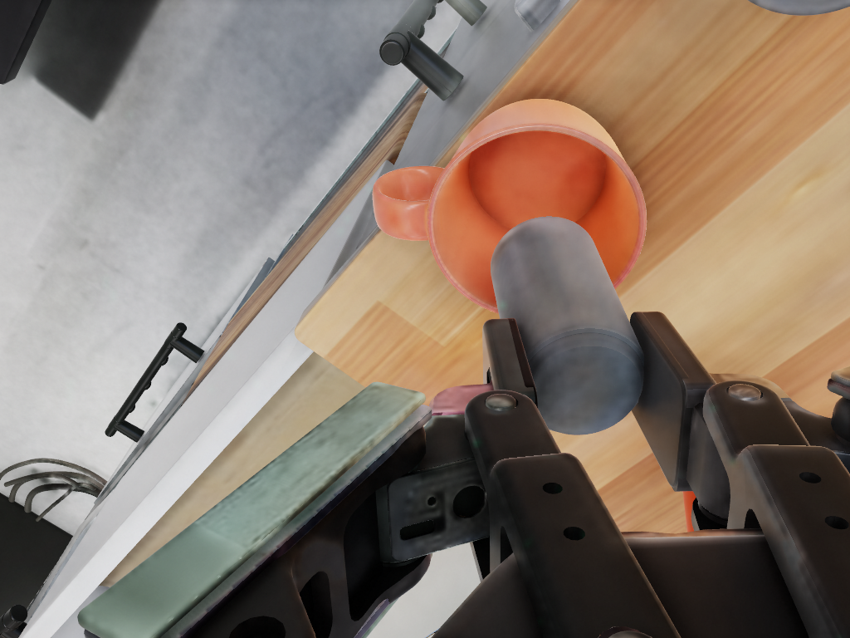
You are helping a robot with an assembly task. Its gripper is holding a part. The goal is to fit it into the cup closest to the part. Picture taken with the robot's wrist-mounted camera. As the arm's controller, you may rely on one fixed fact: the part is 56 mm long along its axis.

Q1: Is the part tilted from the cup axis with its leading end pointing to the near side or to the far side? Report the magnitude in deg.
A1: 1.0° to the far side
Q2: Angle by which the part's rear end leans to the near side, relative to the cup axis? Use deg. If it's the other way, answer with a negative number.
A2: 1.0
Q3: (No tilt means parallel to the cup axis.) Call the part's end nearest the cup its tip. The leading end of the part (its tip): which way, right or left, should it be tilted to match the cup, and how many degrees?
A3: Right, 9.1°
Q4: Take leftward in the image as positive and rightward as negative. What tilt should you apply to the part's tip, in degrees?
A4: -9.1°
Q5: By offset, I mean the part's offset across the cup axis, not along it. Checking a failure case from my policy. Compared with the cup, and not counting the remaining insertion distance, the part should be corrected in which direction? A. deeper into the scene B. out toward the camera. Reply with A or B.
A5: B
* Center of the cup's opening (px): (534, 229)
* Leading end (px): (543, 264)
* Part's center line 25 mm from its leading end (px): (559, 314)
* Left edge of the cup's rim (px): (433, 228)
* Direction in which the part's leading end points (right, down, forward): [-0.02, -0.53, 0.84]
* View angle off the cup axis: 27.0°
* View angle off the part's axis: 29.9°
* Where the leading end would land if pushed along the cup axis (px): (543, 250)
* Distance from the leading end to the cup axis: 7 mm
